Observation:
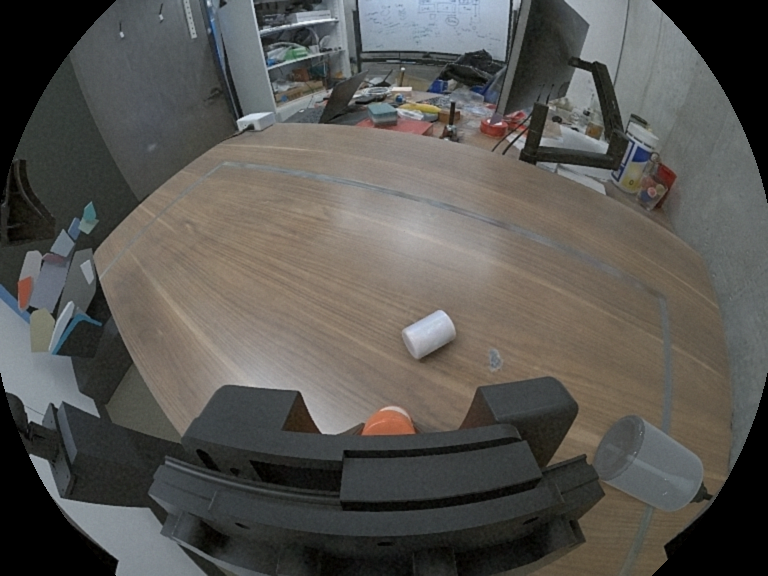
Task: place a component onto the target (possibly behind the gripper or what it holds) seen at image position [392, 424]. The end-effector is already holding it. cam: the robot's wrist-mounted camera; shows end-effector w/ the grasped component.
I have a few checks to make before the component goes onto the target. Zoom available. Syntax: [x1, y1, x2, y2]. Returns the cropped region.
[350, 390, 450, 490]
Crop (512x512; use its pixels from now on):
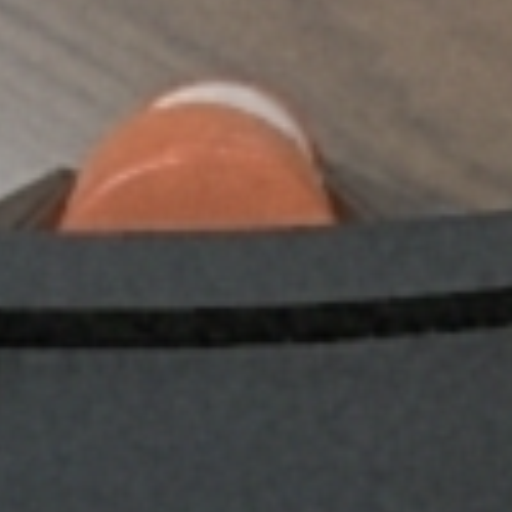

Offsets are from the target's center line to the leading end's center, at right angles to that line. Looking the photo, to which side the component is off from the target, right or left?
Left

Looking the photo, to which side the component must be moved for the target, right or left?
Right

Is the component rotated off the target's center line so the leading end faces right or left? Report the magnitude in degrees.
Hard to tell from this view: somewhere between 15 degrees left and 27 degrees right. A closer look or another angle would help.

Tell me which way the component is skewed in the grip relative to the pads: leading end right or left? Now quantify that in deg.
Hard to tell from this view: probably between 26 degrees left and 36 degrees right. A closer look or another angle would help.

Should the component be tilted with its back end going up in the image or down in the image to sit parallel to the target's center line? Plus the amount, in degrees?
Unclear from this view: somewhere between 49 degrees up and 8 degrees up. A closer look or another angle would help.

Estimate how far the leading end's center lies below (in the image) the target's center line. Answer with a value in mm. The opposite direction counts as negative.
6.7

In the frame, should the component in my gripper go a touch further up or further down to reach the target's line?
up
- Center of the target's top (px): (215, 175)
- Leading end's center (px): (198, 223)
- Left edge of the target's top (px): (116, 176)
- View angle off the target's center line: 7 degrees

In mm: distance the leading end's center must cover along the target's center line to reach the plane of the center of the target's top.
Hard to tell when looking along the axis: roughly 8 to 25 mm. A side view would help.
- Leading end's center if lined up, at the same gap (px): (211, 162)
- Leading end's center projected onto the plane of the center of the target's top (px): (203, 231)
